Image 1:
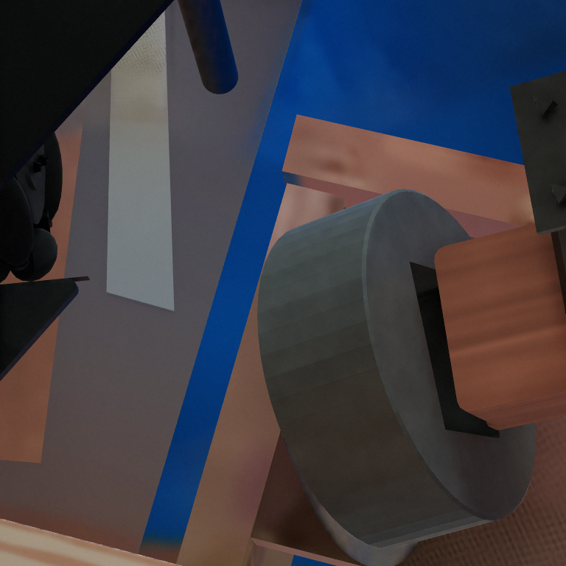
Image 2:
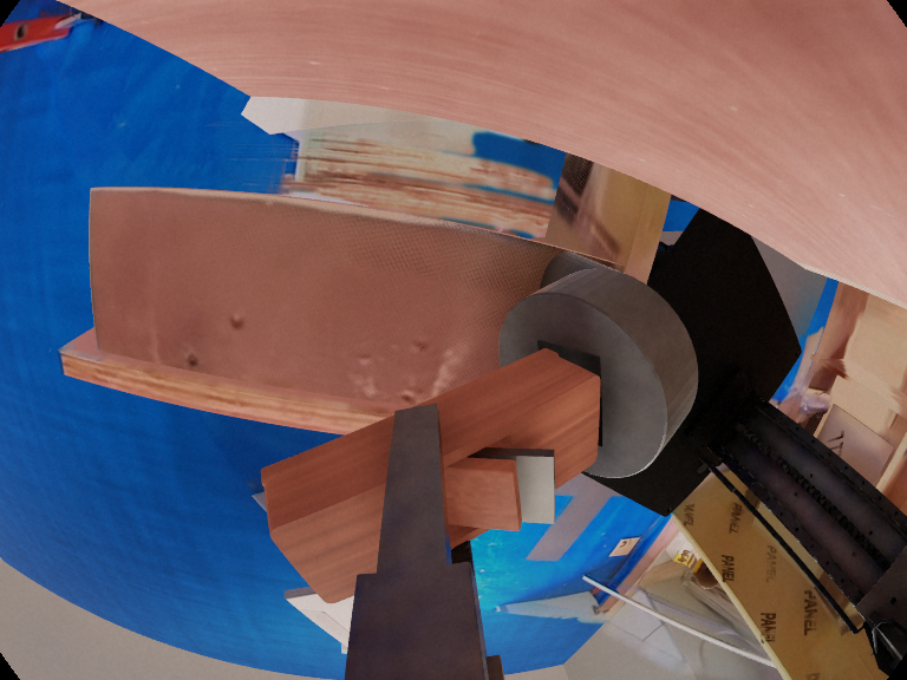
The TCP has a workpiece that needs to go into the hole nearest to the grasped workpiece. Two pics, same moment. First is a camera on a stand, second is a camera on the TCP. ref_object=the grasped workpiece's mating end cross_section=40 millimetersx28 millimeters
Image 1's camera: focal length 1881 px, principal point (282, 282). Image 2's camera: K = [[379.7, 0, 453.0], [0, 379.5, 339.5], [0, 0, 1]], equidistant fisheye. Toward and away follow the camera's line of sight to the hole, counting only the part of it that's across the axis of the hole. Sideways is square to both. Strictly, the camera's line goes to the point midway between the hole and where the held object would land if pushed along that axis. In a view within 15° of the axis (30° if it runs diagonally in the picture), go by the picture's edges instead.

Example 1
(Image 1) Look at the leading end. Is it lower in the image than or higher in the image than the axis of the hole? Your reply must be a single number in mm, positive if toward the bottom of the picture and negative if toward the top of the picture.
-1.5

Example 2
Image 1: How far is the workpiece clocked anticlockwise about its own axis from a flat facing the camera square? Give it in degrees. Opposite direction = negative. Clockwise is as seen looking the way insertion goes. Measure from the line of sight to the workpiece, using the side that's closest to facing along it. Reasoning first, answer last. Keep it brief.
Across its leading end, its midline runs from (451, 262) to (478, 423)
Square to the camera, that would run from (445, 260) to (484, 423)
So it's rolled about 15° clockwise
So: -15

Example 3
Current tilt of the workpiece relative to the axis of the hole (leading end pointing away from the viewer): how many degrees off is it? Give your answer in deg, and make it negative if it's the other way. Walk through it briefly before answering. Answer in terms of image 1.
Leading end at (464, 341)
20 mm back along its center line: (544, 322)
If it were straight, that would be at (539, 317)
The difference has a component of 4.4 px away from the viewer
At about 1.57 px/mm, that's 4.4 / 1.57 = 2.8 mm
Its back end leans asin(2.8 / 20) = 8° that way, so its leading end points toward the viewer
So: -8

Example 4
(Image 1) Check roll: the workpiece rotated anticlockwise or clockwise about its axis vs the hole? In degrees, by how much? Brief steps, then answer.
Across its leading end, its midline runs from (451, 262) to (478, 423)
Matched to the hole, that would run from (450, 262) to (479, 423)
So it's rolled about 2° clockwise
So: Clockwise, 2°

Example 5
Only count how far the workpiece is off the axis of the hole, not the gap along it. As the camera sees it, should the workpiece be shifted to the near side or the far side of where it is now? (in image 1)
the far side

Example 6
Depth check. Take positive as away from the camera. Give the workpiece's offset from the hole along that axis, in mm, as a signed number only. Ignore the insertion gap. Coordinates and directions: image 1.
-4.2

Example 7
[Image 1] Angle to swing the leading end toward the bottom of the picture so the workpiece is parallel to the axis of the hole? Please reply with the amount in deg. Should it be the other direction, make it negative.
4

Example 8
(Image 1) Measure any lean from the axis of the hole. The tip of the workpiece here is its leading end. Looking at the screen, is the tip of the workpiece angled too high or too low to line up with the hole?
Too high
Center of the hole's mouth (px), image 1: (455, 351)
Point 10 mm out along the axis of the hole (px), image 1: (492, 339)
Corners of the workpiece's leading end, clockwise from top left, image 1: (432, 249), (469, 275), (496, 431), (459, 413)
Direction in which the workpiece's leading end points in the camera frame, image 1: [-0.91, 0.23, 0.35]
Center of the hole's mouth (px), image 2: (571, 394)
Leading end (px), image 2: (572, 404)
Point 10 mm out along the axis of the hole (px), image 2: (554, 407)
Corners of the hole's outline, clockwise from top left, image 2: (536, 339), (600, 356), (602, 447), (548, 422)
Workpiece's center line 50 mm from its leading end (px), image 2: (457, 467)
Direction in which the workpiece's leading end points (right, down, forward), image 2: [0.87, -0.34, 0.36]
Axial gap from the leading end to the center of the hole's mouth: 4.9 mm
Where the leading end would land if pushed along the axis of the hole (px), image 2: (580, 398)
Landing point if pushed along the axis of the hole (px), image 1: (446, 347)
